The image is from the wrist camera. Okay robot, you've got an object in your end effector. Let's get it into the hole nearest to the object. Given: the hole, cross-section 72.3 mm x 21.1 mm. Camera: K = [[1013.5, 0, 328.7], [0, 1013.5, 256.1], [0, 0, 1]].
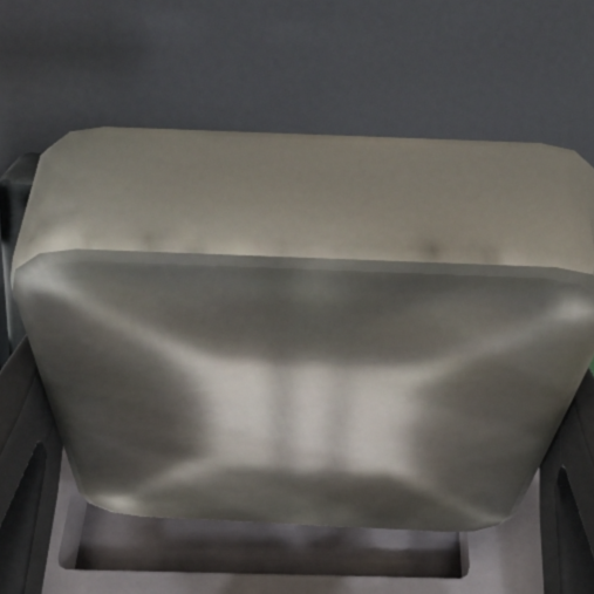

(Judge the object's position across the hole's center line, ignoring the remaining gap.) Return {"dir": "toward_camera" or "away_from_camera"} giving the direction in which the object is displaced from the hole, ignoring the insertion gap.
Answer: {"dir": "away_from_camera"}

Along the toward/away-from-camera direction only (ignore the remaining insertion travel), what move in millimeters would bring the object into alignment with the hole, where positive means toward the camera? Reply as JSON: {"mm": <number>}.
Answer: {"mm": 0.6}

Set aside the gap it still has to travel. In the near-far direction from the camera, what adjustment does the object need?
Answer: Move it nearer the camera.

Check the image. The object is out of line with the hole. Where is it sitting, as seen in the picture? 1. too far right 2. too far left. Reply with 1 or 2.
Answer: 1

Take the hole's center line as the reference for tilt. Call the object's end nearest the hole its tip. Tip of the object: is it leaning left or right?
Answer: Left.

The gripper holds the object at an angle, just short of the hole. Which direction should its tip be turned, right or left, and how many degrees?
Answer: Right, 3 degrees

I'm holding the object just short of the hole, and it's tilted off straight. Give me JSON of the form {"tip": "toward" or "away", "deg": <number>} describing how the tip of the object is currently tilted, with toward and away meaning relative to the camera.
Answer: {"tip": "away", "deg": 4}

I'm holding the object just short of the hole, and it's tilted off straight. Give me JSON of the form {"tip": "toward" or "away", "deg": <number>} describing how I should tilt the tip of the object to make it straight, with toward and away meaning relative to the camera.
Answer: {"tip": "toward", "deg": 4}

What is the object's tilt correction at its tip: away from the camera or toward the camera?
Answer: The tip needs 4° toward the camera.
